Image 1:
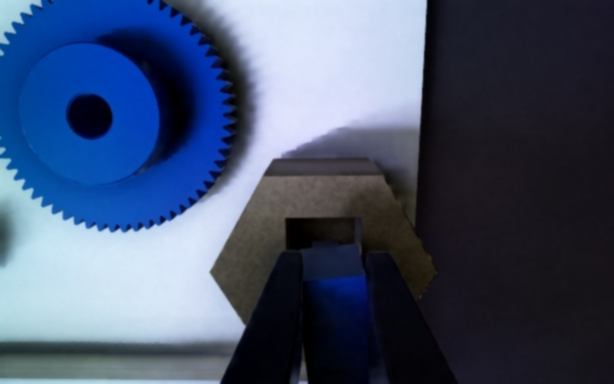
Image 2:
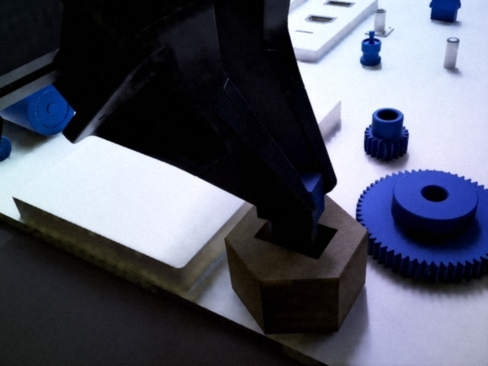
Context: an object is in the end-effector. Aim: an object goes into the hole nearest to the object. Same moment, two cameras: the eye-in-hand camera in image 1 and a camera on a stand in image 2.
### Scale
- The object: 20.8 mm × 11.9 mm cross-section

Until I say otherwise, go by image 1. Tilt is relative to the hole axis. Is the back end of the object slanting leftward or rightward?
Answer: It slants leftward.
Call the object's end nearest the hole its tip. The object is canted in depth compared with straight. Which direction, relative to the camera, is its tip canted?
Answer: Toward the camera
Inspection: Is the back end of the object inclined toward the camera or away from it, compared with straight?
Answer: The back end is inclined 2° away from the camera.
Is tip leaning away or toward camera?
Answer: toward
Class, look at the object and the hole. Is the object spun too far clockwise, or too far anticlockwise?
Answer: anticlockwise
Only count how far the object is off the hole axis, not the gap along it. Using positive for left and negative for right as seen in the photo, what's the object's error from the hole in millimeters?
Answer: -2 mm
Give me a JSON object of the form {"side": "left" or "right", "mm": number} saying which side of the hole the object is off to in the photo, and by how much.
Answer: {"side": "right", "mm": 2}
